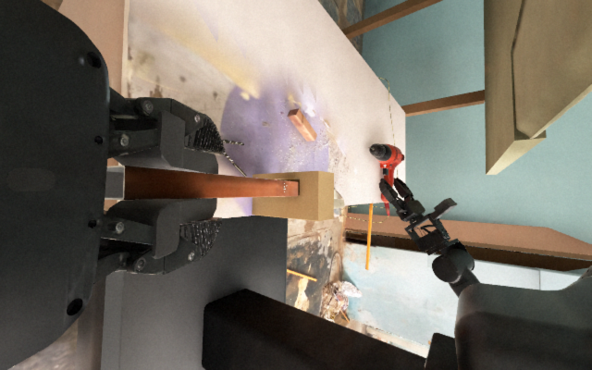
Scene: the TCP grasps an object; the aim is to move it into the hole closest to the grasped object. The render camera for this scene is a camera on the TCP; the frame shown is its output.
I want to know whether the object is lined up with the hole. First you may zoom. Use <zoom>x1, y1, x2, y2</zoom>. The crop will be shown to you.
<zoom>180, 100, 330, 250</zoom>
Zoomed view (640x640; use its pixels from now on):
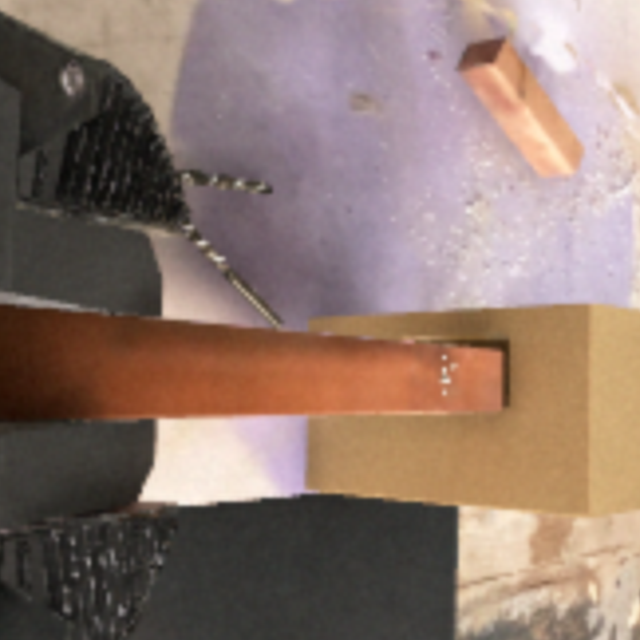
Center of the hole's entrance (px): (452, 371)
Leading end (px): (445, 381)
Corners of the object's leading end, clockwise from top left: (392, 352), (502, 349), (502, 411), (391, 410)
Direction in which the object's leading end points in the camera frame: [0.48, 0.03, 0.88]
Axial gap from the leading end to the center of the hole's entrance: 6 mm
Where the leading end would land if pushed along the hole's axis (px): (456, 381)
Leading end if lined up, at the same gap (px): (440, 370)
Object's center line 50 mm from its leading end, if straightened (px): (326, 377)
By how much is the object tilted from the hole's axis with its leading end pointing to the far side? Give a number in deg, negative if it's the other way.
+8.3
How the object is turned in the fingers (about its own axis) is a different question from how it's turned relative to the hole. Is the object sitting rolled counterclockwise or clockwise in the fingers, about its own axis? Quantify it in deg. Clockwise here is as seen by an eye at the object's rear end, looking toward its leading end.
Counterclockwise, 2.1°
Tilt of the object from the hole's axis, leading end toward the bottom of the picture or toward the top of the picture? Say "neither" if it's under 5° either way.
neither
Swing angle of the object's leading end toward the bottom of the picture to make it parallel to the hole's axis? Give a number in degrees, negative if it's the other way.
-0.2
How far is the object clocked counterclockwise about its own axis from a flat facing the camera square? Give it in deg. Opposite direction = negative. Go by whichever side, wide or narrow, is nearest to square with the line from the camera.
+2.0
